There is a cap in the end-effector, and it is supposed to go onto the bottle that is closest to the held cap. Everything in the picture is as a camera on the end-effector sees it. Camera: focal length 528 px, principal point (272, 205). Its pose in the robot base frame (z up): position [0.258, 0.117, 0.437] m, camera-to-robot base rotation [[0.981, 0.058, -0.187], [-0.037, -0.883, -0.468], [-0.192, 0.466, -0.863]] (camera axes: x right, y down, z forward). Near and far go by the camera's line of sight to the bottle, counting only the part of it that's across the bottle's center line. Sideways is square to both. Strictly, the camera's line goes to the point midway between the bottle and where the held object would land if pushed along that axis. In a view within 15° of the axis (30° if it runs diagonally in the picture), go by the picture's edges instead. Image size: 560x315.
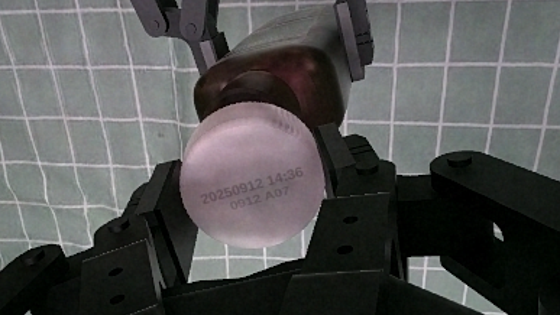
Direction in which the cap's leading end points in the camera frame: [-0.05, -0.49, 0.87]
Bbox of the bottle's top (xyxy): [201, 88, 293, 178]

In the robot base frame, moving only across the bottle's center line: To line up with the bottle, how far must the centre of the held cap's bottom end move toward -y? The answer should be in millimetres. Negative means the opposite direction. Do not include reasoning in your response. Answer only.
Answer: 2
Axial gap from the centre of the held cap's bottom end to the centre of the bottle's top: 32 mm

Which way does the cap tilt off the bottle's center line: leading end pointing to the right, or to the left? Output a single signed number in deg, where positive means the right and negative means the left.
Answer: -13

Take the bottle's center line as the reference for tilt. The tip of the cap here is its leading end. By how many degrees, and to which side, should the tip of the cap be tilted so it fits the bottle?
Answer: 13° to the right

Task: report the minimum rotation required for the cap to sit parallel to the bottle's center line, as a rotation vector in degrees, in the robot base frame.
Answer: [-1, -14, 0]
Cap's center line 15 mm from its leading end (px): (253, 189)
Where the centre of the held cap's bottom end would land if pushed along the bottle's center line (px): (272, 131)
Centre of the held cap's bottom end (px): (252, 167)
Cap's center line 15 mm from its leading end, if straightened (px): (240, 188)

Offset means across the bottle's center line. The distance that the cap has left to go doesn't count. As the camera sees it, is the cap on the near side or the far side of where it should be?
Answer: the near side

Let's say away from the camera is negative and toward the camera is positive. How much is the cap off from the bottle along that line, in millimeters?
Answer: +6 mm

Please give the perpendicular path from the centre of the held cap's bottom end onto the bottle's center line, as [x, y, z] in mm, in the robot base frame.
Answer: [-9.4, -1.6, 0.0]
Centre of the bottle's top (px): (246, 134)

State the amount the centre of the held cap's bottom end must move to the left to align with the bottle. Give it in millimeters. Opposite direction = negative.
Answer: 7
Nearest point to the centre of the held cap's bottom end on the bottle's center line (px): (222, 170)
